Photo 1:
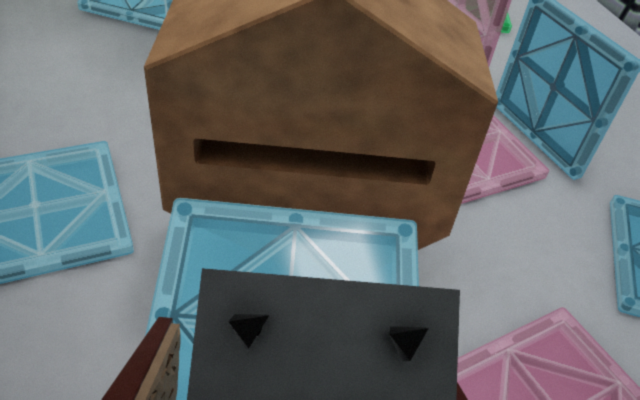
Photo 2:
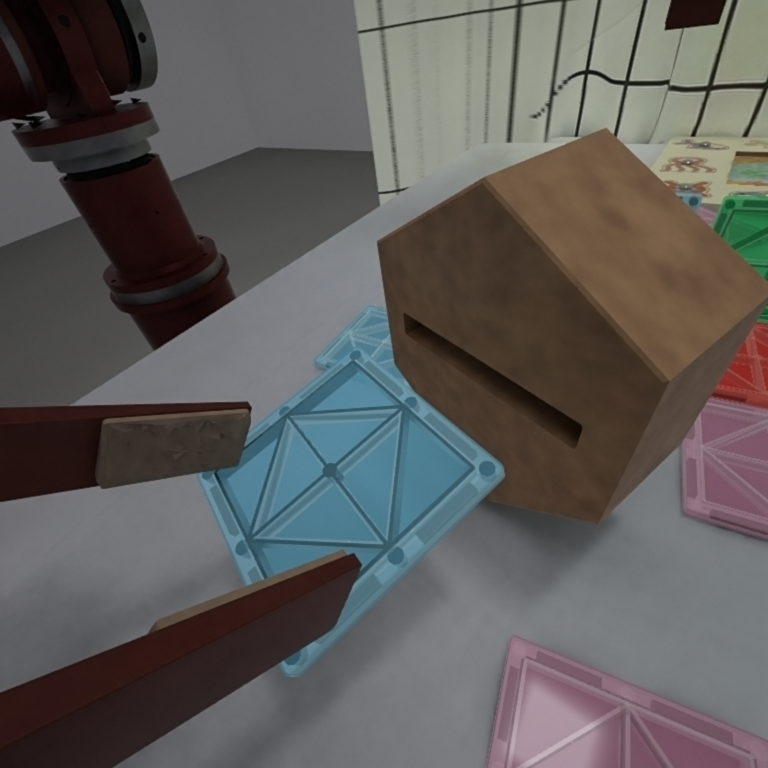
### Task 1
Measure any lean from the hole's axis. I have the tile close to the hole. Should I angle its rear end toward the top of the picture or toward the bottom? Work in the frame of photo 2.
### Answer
Top
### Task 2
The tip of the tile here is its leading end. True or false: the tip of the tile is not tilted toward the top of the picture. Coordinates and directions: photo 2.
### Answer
False
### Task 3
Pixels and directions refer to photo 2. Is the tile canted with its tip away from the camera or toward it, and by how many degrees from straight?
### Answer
Tip toward the camera, 10°
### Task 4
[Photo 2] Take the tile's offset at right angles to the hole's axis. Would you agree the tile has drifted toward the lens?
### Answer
No
